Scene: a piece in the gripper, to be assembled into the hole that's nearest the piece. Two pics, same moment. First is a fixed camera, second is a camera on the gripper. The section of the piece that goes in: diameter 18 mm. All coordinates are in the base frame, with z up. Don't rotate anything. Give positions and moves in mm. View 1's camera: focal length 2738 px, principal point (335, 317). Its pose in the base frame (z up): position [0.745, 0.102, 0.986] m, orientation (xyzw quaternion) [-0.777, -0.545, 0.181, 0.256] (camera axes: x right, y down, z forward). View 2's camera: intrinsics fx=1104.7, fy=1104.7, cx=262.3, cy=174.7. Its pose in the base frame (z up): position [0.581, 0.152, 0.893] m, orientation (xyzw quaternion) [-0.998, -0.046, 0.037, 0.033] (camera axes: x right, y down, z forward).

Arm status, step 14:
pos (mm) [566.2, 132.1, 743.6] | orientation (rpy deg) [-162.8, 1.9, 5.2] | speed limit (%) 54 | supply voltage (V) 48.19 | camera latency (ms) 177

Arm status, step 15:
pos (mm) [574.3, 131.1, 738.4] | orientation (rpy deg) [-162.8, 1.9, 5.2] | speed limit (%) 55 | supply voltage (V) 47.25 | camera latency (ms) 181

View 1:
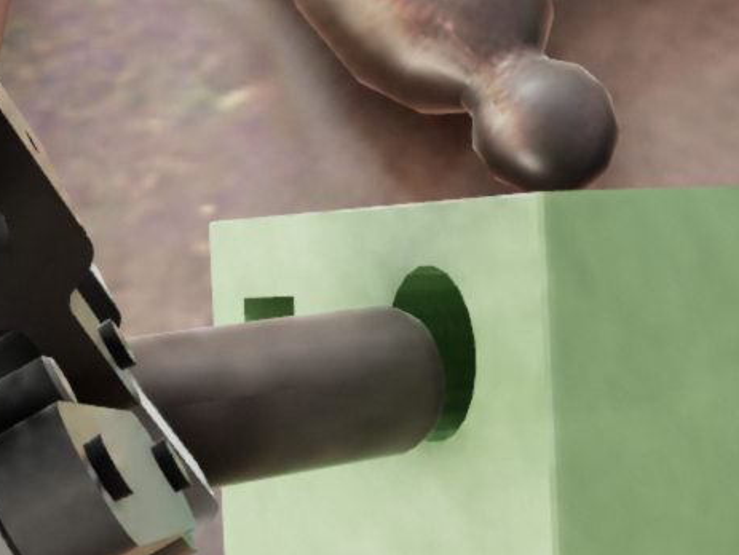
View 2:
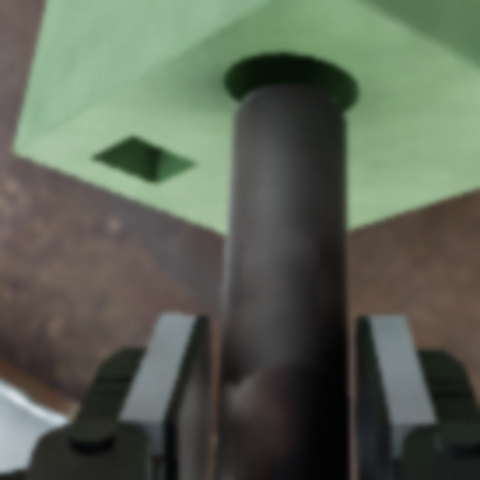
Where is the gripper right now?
[574.3, 131.1, 738.4]
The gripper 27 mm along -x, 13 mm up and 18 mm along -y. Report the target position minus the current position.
[-27.0, -18.0, 13.0]
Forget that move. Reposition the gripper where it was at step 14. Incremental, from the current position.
[-8.1, 1.0, 5.2]
